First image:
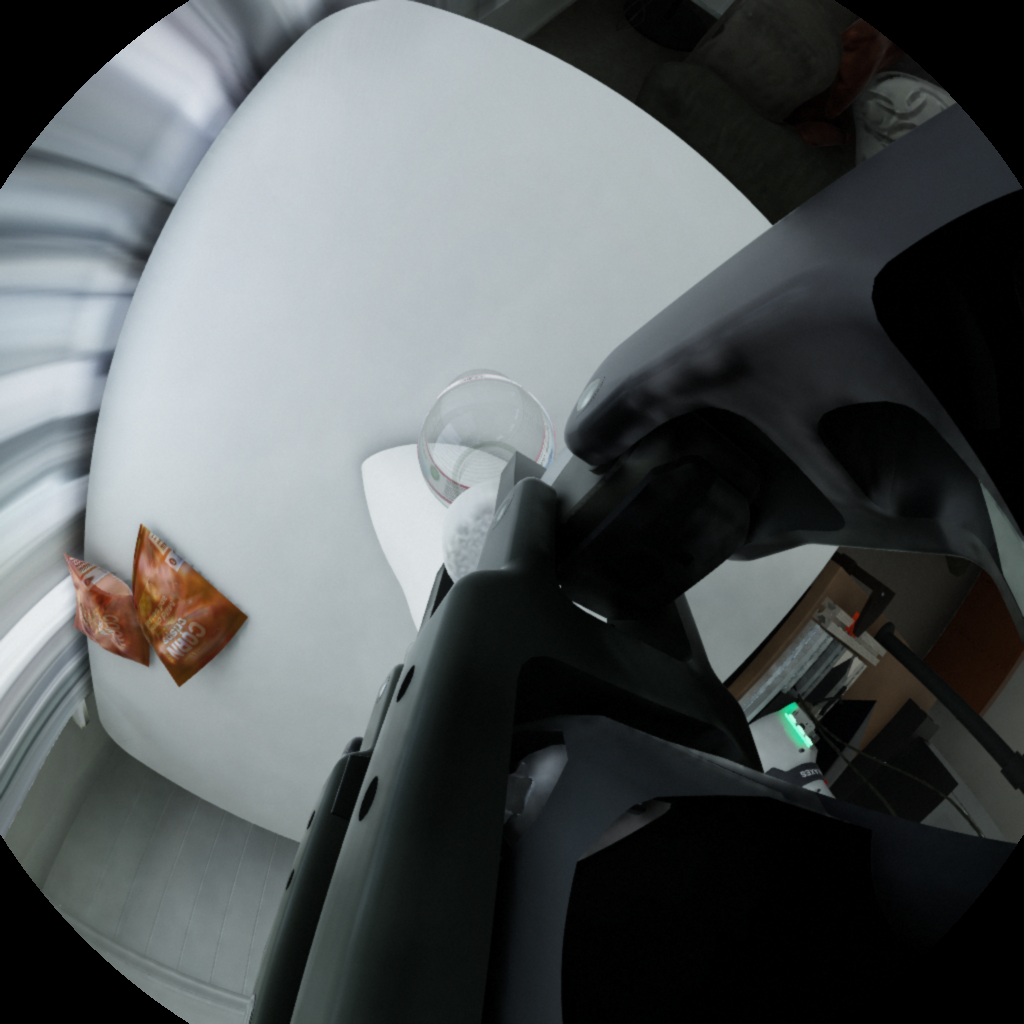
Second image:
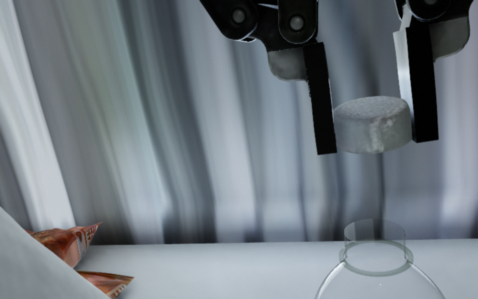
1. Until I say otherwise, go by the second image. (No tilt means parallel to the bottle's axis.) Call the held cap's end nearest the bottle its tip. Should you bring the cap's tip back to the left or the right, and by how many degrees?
The left, 2°
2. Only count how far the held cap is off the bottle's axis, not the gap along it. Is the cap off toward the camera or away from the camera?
away from the camera
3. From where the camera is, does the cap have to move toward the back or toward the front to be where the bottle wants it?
front
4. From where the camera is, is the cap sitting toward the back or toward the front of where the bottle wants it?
back
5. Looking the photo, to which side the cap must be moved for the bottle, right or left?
Left
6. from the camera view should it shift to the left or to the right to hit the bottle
to the left
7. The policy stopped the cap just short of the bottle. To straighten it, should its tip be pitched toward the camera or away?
Its tip should be pitched toward the camera.
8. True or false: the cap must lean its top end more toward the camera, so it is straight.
False
